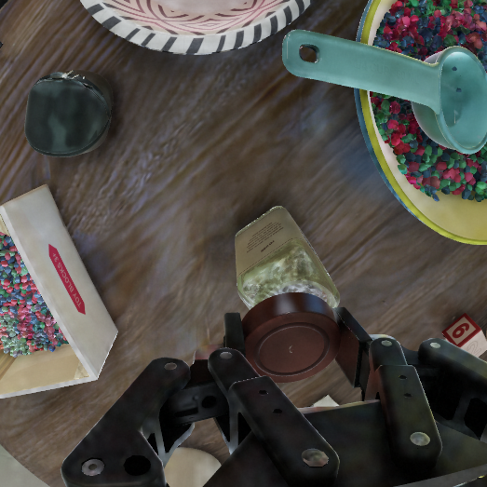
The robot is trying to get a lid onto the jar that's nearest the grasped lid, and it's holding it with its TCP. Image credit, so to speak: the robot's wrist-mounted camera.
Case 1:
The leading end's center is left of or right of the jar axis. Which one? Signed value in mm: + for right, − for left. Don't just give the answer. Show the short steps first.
Leading end at [287, 331], jar at [297, 317]
Gap along the axis ≈ 6.3 mm
Pushed straight on, it lands at [285, 323]
Its miss has a component of 13.7 px left
Scale that way ≈ 2.15 px/mm
Offset = 13.7 / 2.15 = 6.4 mm
Answer: -6.4

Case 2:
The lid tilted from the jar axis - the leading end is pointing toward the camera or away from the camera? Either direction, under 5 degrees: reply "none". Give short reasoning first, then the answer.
If it were straight, the lid would be seen about 35° from end-on
It's seen about 46° from end-on
Its rear end leans 46 - 35 = 11° away from the camera, so its leading end points toward the camera
Answer: Toward
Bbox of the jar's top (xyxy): [256, 280, 337, 350]
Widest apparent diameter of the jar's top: 82 px
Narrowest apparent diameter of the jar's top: 68 px
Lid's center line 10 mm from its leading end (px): [291, 347]
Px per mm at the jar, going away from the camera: 1.8
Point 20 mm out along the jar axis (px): [305, 342]
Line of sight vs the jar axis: 33 degrees
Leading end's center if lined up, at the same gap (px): [300, 324]
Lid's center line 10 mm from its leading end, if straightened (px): [290, 344]
